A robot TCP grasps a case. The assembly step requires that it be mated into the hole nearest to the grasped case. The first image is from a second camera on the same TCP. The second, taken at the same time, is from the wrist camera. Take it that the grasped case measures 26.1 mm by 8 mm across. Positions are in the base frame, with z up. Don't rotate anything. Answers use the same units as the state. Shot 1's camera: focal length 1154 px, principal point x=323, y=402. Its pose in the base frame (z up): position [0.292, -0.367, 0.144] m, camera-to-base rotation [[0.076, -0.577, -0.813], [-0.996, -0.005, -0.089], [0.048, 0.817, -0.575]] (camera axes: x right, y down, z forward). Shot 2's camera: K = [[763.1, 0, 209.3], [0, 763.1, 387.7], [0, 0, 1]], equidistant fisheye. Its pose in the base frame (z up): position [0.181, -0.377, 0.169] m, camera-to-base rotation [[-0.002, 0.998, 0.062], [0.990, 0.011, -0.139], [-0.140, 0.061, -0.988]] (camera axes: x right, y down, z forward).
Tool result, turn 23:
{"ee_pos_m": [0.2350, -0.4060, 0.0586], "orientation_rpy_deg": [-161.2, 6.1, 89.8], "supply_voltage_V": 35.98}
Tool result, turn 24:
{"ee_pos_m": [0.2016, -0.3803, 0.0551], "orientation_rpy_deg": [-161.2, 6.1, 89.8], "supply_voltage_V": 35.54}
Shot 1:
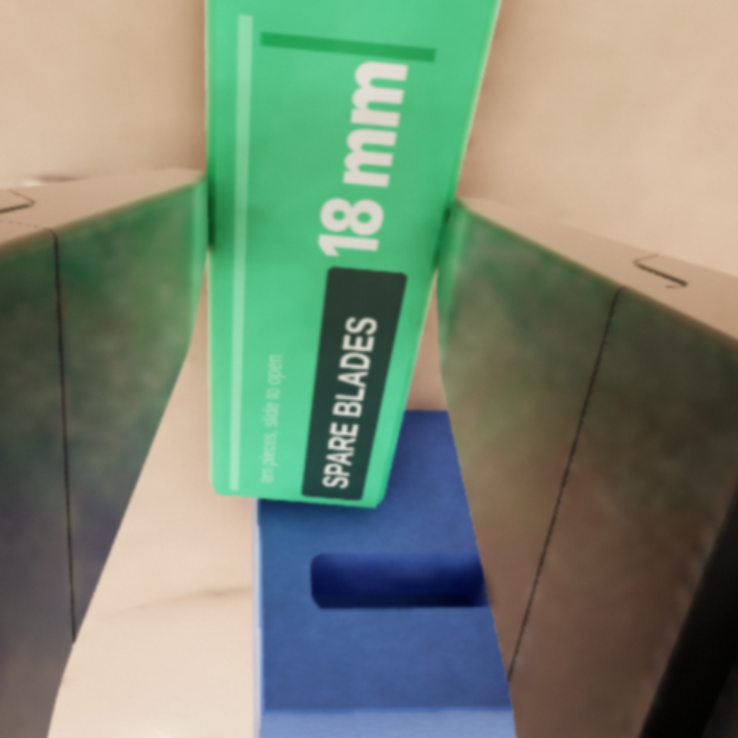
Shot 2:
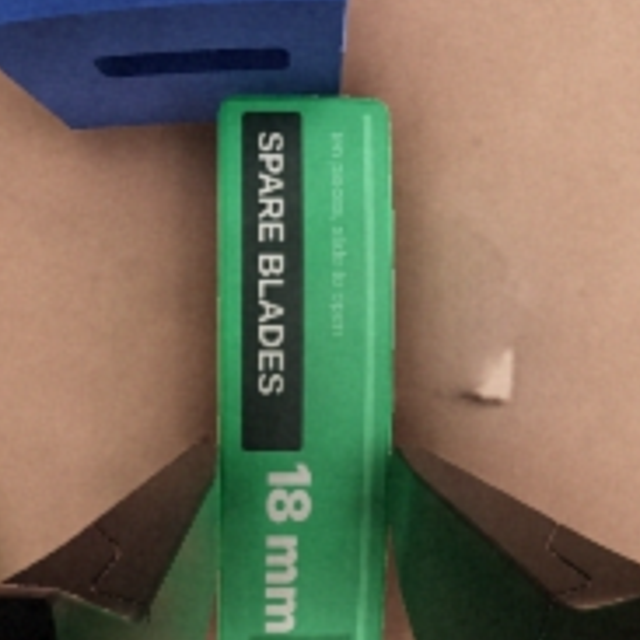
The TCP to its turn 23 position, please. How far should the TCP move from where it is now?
[0.0334, -0.0257, 0.0035]
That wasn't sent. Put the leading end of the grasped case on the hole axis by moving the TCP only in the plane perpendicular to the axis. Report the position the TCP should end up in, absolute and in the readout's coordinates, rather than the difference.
[0.2016, -0.3952, 0.0708]
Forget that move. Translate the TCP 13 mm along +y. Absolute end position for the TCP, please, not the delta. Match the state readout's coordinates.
[0.2016, -0.3673, 0.0551]
